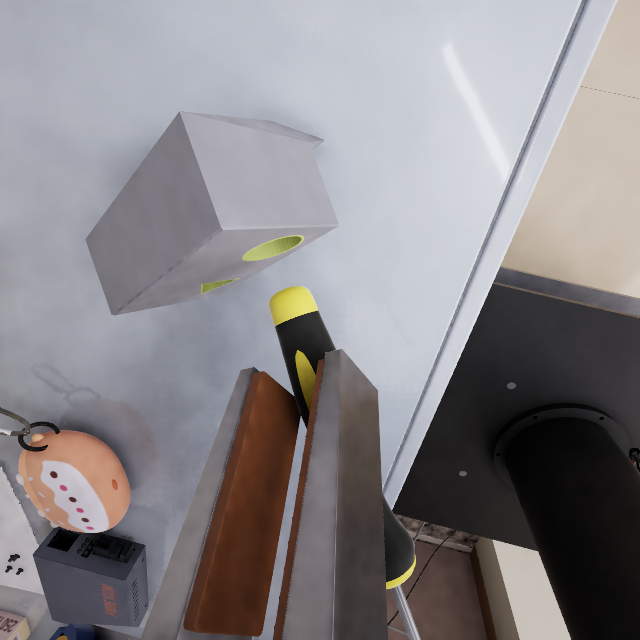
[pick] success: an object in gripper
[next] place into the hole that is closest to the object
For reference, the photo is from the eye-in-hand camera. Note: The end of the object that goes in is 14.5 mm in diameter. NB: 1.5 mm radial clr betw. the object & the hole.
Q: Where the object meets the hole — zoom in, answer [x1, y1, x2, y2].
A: [190, 240, 360, 410]
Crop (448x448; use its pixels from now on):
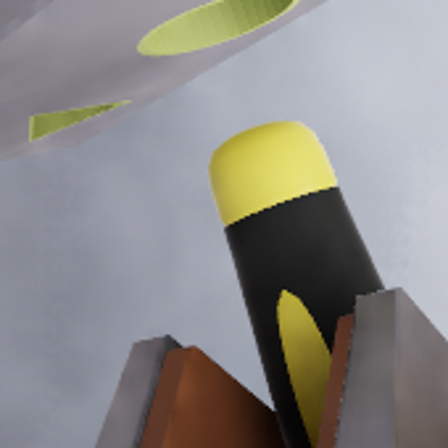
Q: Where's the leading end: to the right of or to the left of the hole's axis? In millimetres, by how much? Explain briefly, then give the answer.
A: Leading end at [252, 130], hole at [220, 22]
Gap along the axis ≈ 12.5 mm
Pushed straight in, it lands at [215, 25]
Its miss has a component of 5.8 px left
Scale that way ≈ 8.99 px/mm
Offset = 5.8 / 8.99 = 0.6 mm
Answer: 0.6 mm left
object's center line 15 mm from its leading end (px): [299, 256]
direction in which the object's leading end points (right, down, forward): [-0.35, -0.93, 0.07]
